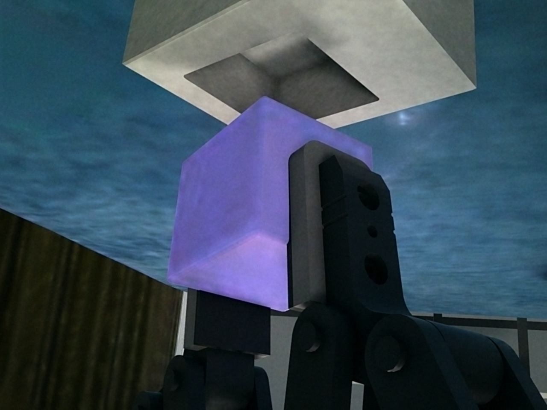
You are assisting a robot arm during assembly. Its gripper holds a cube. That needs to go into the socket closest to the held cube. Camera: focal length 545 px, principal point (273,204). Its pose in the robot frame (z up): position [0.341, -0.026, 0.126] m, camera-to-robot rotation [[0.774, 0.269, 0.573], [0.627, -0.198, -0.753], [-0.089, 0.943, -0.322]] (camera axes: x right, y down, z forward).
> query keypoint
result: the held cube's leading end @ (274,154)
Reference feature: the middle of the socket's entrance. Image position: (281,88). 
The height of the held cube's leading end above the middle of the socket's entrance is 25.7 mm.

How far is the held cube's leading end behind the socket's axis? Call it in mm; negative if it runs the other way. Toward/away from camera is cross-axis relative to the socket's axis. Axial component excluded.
-9.1
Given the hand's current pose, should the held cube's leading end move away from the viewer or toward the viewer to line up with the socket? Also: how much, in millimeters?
away, 9.1 mm
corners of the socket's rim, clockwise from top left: (180,77), (295,25), (380,99), (271,132)
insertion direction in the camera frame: [0.09, -0.94, 0.32]
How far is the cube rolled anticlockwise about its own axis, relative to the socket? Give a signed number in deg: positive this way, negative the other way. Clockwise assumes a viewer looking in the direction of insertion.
13.7
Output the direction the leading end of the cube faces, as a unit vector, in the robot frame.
[0.05, -0.18, -0.98]
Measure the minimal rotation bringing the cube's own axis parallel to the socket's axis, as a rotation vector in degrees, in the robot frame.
[10, 3, 0]
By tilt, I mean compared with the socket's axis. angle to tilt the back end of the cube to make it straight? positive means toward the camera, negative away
-10.1°
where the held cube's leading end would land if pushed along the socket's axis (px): (282,71)
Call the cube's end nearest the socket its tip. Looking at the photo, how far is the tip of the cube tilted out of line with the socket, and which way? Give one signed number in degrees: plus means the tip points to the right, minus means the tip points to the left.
-4.0°
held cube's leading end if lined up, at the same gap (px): (273,167)
